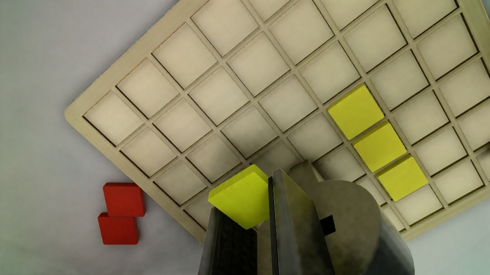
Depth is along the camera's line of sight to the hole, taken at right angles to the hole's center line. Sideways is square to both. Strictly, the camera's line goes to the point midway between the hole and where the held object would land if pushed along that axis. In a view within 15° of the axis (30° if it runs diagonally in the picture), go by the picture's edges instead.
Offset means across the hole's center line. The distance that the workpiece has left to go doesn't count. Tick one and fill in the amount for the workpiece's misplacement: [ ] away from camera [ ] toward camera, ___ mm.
Toward camera, 1.1 mm
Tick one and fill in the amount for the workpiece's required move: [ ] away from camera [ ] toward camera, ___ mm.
Away from camera, 1.1 mm
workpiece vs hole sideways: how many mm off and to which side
5.9 mm, left
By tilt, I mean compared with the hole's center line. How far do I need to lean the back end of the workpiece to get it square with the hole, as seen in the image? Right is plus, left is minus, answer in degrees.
6°
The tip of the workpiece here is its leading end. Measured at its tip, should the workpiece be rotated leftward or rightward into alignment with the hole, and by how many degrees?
Leftward, 6°
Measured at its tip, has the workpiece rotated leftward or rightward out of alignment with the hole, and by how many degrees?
Rightward, 6°
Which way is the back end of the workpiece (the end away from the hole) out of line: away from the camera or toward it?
Toward it
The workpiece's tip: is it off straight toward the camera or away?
Away, by 7°.
